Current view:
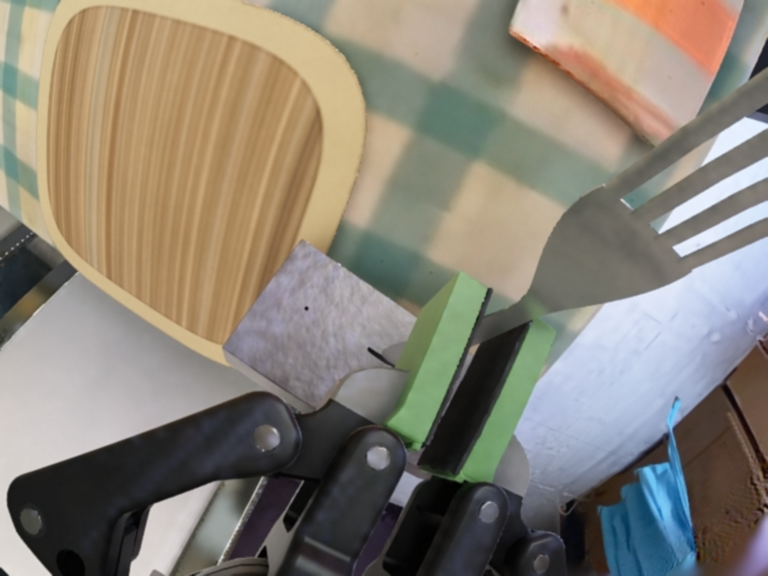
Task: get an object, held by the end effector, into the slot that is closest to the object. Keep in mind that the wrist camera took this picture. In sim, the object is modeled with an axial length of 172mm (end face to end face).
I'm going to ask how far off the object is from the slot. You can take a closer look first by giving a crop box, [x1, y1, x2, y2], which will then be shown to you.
[330, 310, 430, 410]
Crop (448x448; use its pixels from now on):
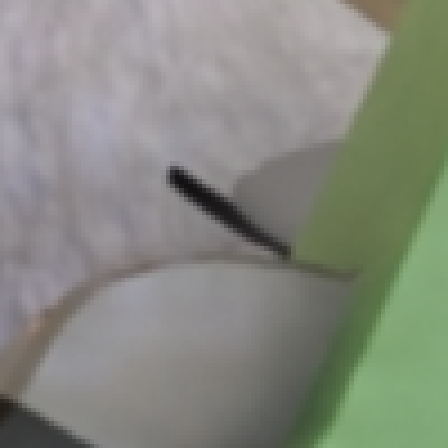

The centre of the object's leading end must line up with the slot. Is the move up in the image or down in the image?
Up

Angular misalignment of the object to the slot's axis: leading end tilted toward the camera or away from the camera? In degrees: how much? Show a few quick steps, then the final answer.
If it were straight, the object would be seen about 23° from end-on
It's seen about 17° from end-on
Its back end leans 23 - 17 = 6° toward the camera, so its leading end points away from the camera
So: Away, 6°

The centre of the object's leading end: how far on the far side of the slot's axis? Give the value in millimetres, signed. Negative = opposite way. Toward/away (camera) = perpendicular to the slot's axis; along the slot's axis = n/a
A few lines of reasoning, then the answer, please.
Leading end at [273, 235], slot at [234, 218]
Gap along the axis ≈ 3.1 mm
Pushed straight in, it lands at [263, 239]
Its miss has a component of 17.3 px away from the camera
Scale that way ≈ 9.2 px/mm
Offset = 17.3 / 9.2 = 1.9 mm
So: +1.9
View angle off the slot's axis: 22°
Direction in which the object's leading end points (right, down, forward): [-0.26, 0.30, 0.92]
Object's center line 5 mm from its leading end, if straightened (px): [292, 228]
